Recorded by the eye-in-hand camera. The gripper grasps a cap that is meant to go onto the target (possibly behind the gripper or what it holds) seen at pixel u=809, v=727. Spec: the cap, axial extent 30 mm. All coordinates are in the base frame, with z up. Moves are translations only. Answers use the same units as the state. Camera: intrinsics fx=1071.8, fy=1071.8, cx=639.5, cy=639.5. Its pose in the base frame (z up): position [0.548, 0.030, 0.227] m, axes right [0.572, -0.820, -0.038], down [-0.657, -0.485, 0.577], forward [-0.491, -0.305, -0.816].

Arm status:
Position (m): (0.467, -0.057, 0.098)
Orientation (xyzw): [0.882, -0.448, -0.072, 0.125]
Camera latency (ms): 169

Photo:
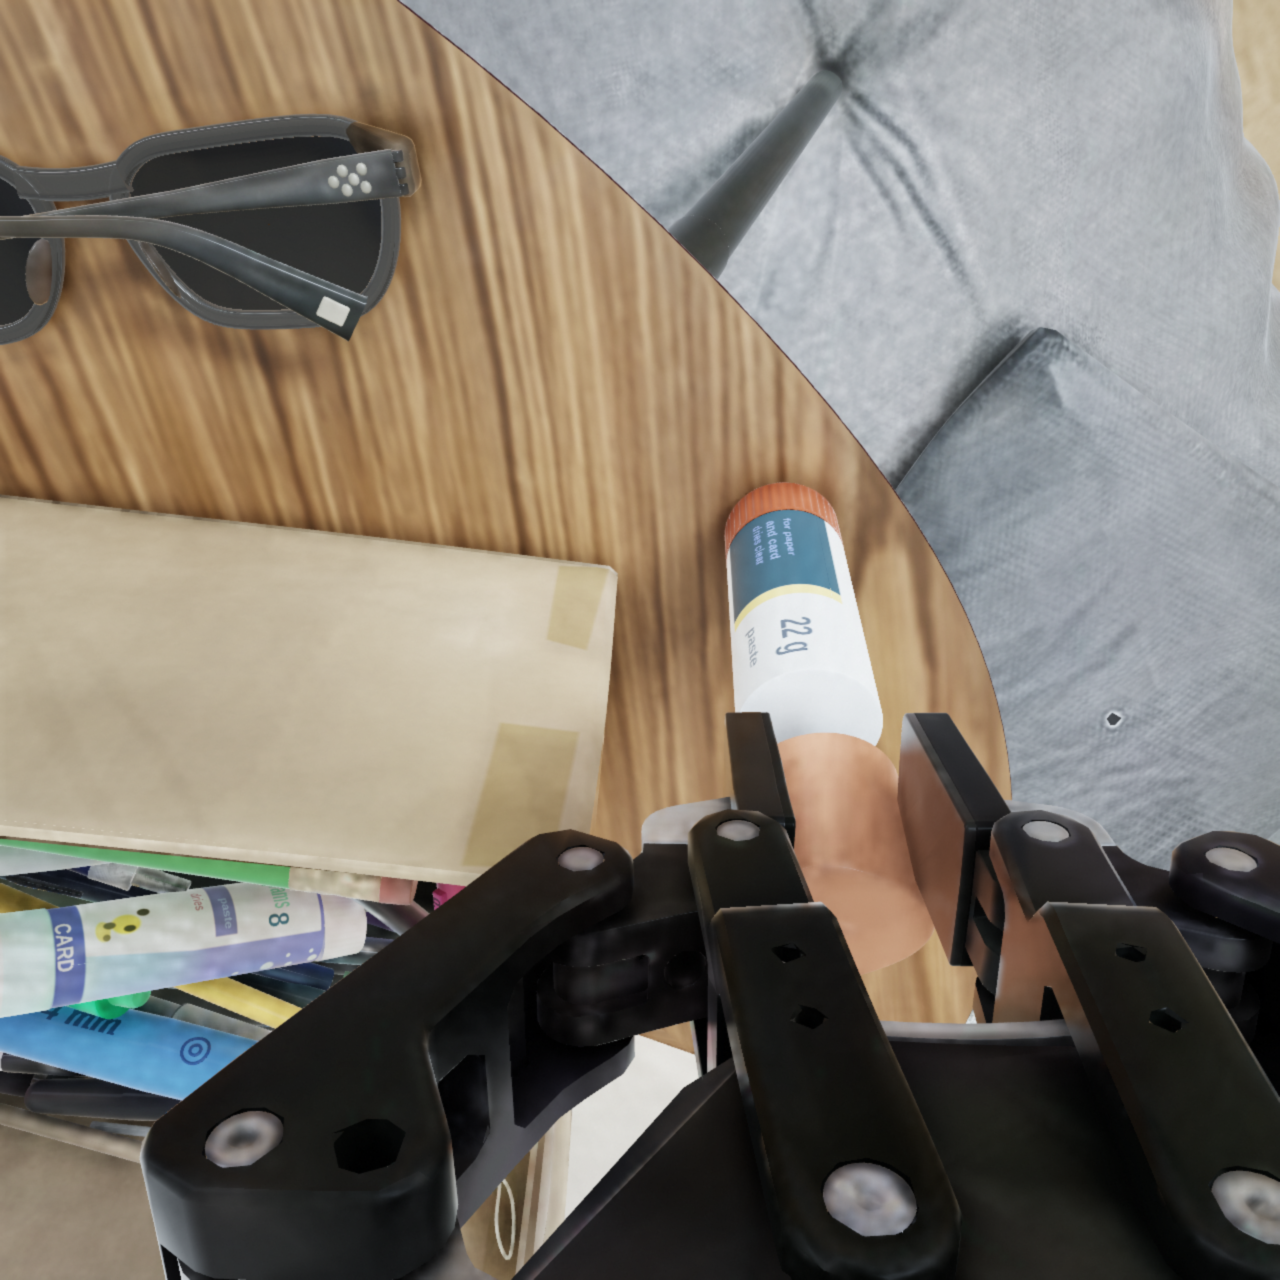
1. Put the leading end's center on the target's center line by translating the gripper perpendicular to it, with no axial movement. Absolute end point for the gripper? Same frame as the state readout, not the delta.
(0.468, -0.056, 0.098)
